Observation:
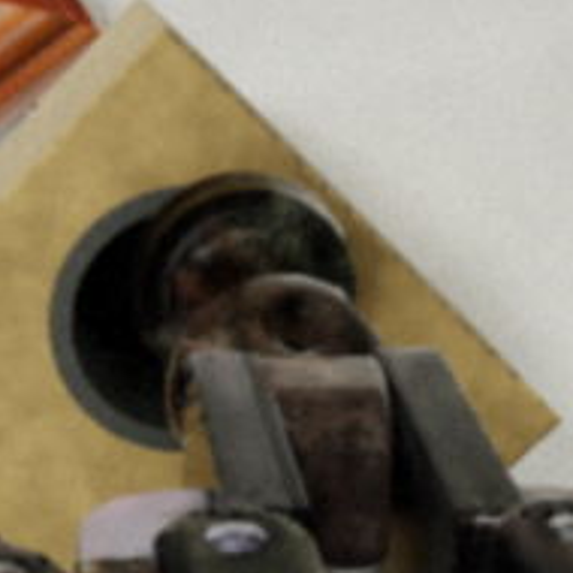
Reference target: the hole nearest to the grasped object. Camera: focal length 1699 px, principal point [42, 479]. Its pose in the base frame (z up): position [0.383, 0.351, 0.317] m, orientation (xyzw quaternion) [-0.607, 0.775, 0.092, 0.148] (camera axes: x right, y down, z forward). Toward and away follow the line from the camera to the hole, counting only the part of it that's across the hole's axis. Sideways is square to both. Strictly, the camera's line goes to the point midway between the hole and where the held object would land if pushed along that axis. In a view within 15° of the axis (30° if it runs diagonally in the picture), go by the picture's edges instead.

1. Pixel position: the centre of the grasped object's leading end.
[239, 279]
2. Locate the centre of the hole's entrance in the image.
[186, 322]
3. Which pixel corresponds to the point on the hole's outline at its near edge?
[142, 218]
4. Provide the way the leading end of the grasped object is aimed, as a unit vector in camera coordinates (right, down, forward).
[-0.02, -0.35, 0.94]
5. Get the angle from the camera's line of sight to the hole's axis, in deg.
16
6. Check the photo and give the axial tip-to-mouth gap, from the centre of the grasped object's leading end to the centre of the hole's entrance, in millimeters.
1
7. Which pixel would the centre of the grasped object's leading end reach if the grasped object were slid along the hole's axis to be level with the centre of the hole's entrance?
[238, 278]
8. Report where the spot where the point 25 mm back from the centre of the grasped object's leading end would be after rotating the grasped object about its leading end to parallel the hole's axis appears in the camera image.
[263, 329]
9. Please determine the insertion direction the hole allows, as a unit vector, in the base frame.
[0.45, 0.23, -0.86]
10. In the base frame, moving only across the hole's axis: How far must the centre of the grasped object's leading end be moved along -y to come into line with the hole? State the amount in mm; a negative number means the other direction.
-8
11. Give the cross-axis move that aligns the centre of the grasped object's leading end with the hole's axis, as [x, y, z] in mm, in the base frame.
[-3.8, 8.4, 0.2]
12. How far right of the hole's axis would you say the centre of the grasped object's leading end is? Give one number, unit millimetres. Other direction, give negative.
9
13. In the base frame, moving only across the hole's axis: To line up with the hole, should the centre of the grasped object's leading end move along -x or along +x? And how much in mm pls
4 mm -x
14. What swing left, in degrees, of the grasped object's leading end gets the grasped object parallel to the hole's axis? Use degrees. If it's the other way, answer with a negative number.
0
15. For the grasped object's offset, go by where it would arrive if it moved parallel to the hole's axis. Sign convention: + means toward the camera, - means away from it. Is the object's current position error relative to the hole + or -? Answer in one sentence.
The error is +.
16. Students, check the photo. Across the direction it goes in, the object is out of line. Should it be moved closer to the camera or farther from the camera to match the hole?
Farther
